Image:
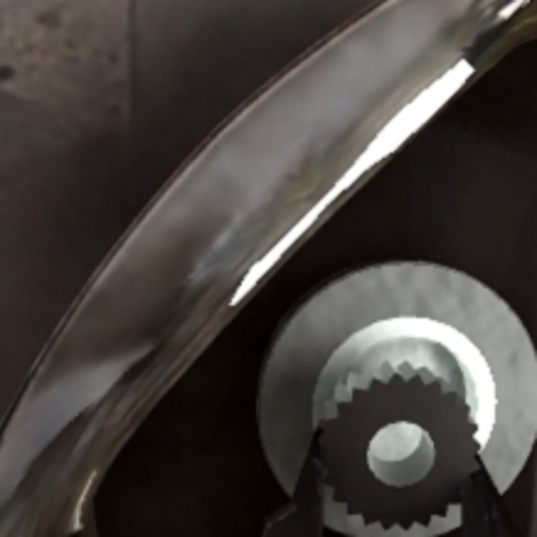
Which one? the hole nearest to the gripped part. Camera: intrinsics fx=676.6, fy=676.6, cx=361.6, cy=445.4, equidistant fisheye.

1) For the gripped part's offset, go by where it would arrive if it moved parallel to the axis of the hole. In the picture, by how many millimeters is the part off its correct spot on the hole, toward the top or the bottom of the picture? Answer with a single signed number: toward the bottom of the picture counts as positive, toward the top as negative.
+1.3 mm

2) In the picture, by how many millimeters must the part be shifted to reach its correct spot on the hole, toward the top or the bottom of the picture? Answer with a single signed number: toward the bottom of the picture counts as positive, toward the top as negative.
-1.3 mm

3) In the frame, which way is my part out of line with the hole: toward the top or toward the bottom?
bottom

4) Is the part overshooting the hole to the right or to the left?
left

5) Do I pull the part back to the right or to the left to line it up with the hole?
right

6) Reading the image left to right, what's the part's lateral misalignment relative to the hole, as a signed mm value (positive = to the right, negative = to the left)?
-7.1 mm

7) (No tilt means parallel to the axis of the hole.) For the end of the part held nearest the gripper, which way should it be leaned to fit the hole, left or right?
right

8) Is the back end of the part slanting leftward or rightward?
It slants leftward.

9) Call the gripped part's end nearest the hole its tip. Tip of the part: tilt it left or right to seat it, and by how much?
Left by 5°

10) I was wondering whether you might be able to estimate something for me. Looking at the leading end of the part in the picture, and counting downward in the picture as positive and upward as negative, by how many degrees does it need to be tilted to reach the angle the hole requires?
-3°

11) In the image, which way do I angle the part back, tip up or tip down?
Tip up

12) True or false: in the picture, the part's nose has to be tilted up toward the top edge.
True
